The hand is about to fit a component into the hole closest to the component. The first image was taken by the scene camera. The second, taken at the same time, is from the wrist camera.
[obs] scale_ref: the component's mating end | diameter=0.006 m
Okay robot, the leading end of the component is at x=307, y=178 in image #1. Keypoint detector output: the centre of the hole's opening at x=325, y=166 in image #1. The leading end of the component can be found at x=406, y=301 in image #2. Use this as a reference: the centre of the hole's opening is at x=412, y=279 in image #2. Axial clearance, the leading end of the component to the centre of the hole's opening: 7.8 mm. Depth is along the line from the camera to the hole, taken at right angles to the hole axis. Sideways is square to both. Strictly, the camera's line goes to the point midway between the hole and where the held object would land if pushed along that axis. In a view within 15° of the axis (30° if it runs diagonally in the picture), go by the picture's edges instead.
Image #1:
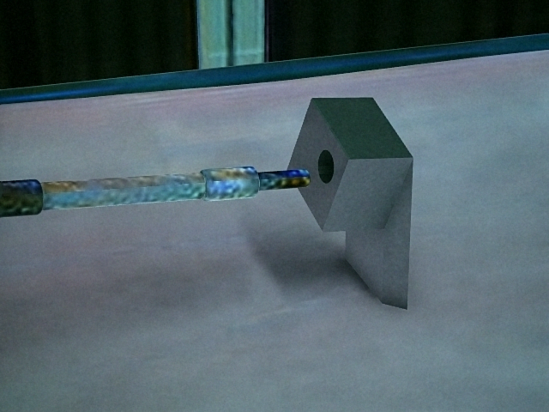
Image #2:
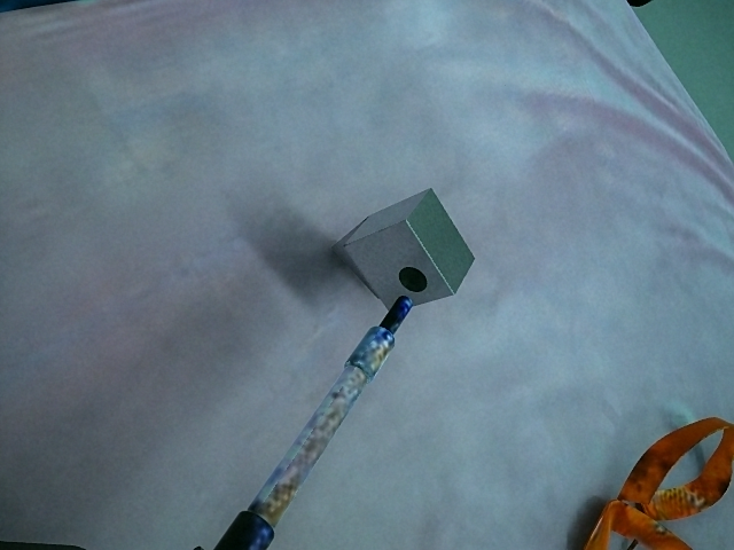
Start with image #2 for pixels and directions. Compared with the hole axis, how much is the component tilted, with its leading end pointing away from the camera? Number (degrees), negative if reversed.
-2
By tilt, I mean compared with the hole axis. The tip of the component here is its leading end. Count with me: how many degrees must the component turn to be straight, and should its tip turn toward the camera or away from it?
2 degrees, away from the camera.
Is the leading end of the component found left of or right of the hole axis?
Right
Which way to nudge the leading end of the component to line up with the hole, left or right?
Left
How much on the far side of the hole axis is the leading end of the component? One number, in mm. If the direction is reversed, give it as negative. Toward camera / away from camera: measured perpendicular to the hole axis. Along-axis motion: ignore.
3.2
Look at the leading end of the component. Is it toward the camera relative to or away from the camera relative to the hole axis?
Away
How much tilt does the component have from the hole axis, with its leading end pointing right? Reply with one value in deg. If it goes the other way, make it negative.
0
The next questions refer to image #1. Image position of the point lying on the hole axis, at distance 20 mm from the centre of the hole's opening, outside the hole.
x=271, y=168
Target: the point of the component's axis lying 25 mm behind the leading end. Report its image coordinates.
x=237, y=183
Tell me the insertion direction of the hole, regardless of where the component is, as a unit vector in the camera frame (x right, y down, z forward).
[0.90, -0.04, 0.44]
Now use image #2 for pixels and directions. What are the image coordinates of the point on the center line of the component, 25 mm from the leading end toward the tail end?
x=374, y=347
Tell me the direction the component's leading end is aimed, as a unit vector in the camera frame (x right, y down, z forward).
[0.45, -0.58, 0.68]
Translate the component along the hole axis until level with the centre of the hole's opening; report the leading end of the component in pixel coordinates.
x=414, y=288
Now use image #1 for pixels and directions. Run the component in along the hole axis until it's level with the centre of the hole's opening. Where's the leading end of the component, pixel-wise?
x=328, y=177
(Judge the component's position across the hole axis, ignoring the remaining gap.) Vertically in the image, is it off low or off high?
Low
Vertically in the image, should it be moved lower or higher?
Higher
